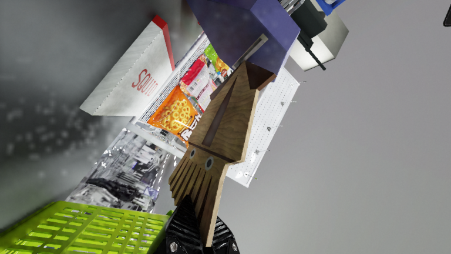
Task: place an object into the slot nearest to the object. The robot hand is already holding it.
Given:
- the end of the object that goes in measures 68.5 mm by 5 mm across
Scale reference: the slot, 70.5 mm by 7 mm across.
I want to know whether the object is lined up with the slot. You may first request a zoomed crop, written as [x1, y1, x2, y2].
[80, 20, 310, 250]
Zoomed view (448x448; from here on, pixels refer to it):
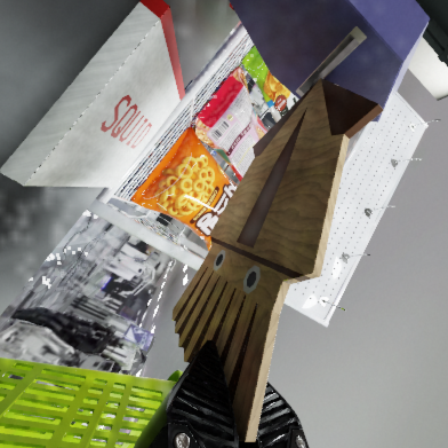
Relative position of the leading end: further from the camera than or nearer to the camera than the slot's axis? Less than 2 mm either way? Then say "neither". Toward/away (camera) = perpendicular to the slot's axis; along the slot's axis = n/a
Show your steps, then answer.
Leading end at [323, 79], slot at [323, 70]
Gap along the axis ≈ 1.2 mm
Pushed straight in, it lands at [324, 78]
Its miss has a component of 6.6 px further from the camera
Scale that way ≈ 1.0 px/mm
Offset = 6.6 / 1.0 = 6.6 mm
Final answer: further
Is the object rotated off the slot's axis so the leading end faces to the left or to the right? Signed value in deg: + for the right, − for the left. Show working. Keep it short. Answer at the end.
Leading end at [323, 79]
50 mm back along its center line: [296, 139]
If it were straight, that would be at [286, 134]
The difference has a component of 10.9 px to the right
At about 1.51 px/mm, that's 10.9 / 1.51 = 7.2 mm
Its rear end leans asin(7.2 / 50) = 8° that way, so its leading end points to the left
Final answer: -8
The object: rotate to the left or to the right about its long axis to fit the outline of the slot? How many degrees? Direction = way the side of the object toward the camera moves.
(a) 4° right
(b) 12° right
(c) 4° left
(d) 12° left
d
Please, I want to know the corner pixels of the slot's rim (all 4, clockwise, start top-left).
[350, 33], [359, 43], [305, 94], [298, 88]
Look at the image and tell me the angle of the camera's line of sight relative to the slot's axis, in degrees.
51
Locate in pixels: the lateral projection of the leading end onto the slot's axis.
[322, 71]
